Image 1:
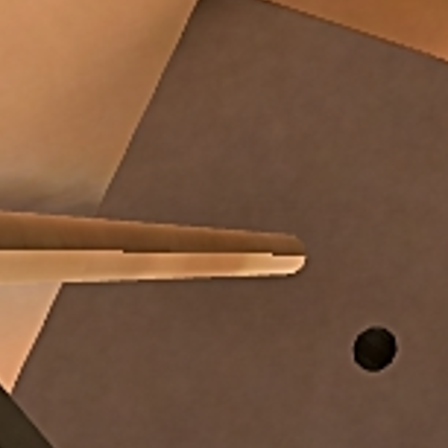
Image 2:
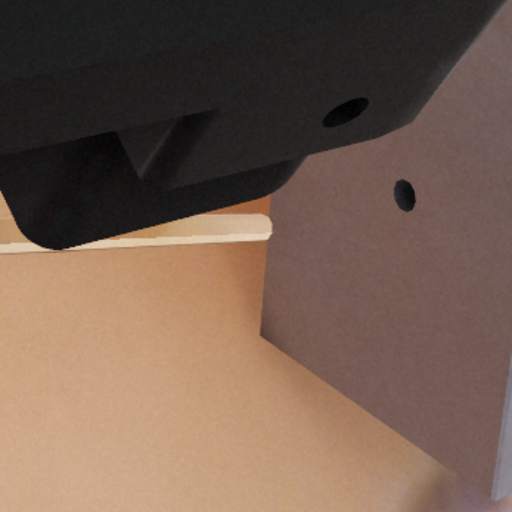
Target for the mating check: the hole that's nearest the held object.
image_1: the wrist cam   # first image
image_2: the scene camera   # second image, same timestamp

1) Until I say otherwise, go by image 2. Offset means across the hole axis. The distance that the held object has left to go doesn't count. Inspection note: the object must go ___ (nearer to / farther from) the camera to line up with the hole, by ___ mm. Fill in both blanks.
Nearer to, 2.8 mm
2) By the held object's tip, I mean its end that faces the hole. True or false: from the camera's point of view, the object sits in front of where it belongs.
False
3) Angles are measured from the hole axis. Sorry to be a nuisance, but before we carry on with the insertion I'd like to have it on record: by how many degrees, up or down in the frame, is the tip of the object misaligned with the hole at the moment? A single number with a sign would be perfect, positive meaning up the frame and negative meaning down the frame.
-8°
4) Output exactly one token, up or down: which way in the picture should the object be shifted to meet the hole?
down
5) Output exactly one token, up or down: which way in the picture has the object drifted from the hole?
up
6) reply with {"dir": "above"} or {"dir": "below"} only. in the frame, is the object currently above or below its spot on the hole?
{"dir": "above"}
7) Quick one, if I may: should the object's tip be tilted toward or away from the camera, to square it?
Toward
